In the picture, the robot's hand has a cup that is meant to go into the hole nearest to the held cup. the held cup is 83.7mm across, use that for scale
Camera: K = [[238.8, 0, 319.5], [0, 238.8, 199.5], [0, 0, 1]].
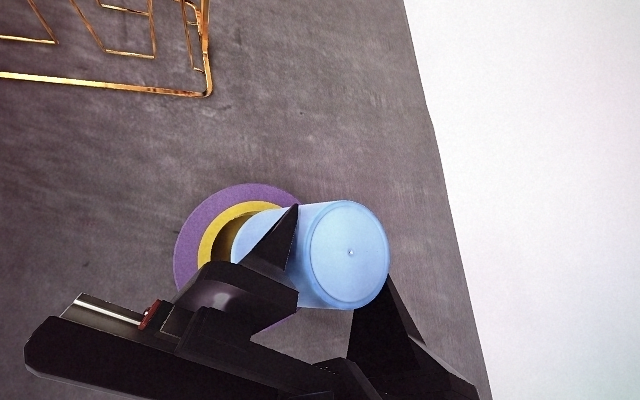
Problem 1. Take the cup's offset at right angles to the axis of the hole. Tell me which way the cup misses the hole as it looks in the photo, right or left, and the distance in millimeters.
Right, 13.3 millimeters

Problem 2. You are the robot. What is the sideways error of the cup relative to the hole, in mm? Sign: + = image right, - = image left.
+13.3 mm

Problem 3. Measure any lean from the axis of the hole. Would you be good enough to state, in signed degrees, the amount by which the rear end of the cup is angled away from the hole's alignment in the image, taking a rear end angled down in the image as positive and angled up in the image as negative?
-3°

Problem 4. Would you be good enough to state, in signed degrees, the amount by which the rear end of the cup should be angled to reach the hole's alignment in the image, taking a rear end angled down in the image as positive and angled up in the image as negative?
+3°

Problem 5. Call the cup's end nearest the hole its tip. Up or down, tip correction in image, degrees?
Up 3°

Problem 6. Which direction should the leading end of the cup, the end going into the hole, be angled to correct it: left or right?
right

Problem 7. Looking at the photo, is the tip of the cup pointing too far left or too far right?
It's pointing too far left.

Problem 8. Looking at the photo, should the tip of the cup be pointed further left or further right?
It should be pointed further right.
